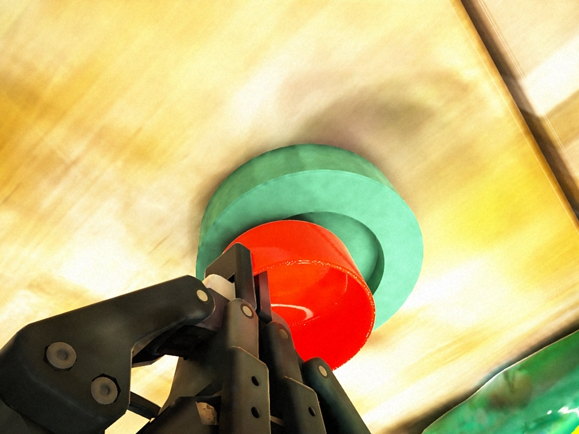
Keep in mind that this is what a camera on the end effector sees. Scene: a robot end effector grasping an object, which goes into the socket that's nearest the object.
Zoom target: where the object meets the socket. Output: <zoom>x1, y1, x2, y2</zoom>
<zoom>150, 70, 470, 390</zoom>
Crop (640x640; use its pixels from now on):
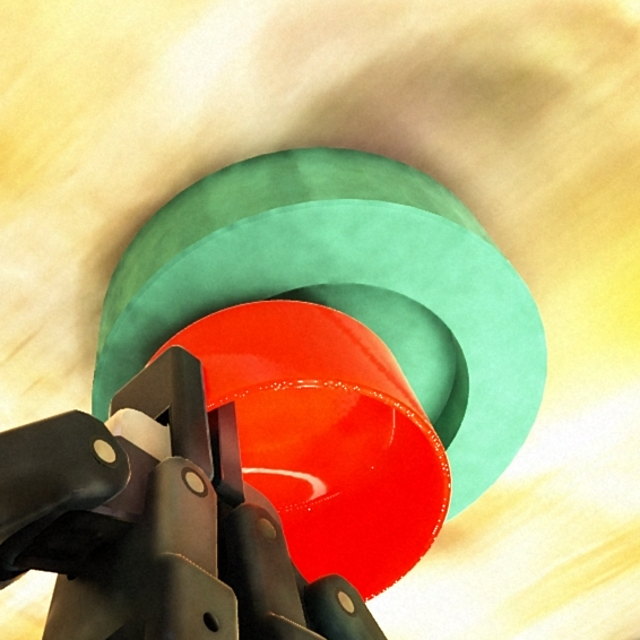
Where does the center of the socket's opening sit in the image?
[325, 410]
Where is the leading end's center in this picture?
[268, 417]
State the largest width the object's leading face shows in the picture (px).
278 px
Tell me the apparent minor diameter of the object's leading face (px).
218 px
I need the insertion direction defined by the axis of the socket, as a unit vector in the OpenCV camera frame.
[-0.12, -0.51, 0.85]
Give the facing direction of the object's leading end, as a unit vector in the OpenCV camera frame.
[-0.15, -0.49, 0.86]
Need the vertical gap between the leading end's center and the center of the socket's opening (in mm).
3.8 mm
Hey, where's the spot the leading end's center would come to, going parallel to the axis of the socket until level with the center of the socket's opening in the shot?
[266, 408]
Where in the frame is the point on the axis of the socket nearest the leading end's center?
[328, 420]
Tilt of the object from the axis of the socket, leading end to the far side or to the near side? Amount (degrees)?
Far side, 1 deg
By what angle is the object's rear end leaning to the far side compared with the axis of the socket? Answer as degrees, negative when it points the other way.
-1
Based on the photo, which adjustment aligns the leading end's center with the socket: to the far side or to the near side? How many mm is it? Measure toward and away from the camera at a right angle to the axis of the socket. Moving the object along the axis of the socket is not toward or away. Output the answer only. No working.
Far side, 5.2 mm
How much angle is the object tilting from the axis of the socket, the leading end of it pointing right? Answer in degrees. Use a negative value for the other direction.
-1
